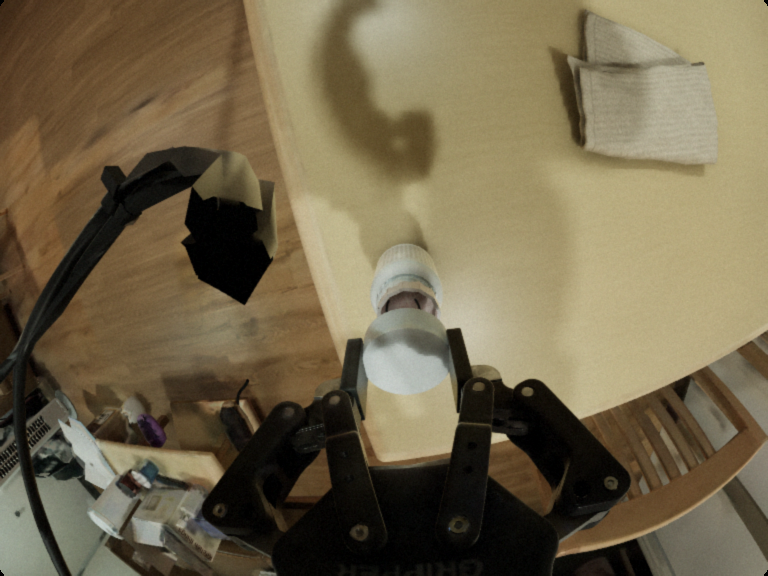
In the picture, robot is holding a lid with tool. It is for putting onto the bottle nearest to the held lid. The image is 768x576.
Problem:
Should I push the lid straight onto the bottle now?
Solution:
No. Swing the lid's back end 9° toward the viewer, pivoting on its leading end. Move the lid 2.0 mm to the right and 3.1 mm toward the viewer. Then slide it straight on.
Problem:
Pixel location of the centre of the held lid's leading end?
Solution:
(406, 343)
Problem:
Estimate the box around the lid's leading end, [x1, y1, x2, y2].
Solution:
[364, 307, 448, 373]
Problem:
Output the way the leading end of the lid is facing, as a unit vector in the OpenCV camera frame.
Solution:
[0.03, -0.48, 0.88]
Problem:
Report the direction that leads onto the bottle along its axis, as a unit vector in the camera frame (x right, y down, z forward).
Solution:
[0.05, -0.33, 0.94]
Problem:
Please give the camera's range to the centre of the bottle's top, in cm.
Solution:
19.4 cm
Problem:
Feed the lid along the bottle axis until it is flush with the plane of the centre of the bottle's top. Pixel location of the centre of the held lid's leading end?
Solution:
(405, 322)
